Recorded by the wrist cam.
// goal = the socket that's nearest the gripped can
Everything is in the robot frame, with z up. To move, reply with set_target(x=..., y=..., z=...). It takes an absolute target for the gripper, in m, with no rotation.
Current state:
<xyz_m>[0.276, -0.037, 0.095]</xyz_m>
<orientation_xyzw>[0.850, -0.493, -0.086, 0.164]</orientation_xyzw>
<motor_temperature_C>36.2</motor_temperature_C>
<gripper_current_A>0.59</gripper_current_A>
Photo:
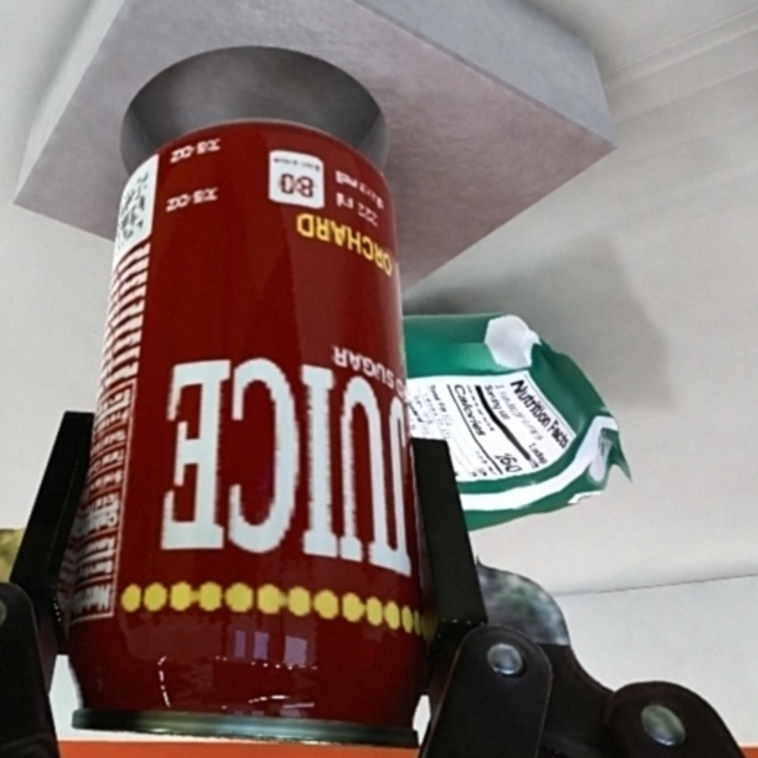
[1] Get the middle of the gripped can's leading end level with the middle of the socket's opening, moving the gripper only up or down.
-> set_target(x=0.276, y=-0.037, z=0.085)

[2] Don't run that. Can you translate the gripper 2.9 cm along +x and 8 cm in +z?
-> set_target(x=0.305, y=-0.037, z=0.175)
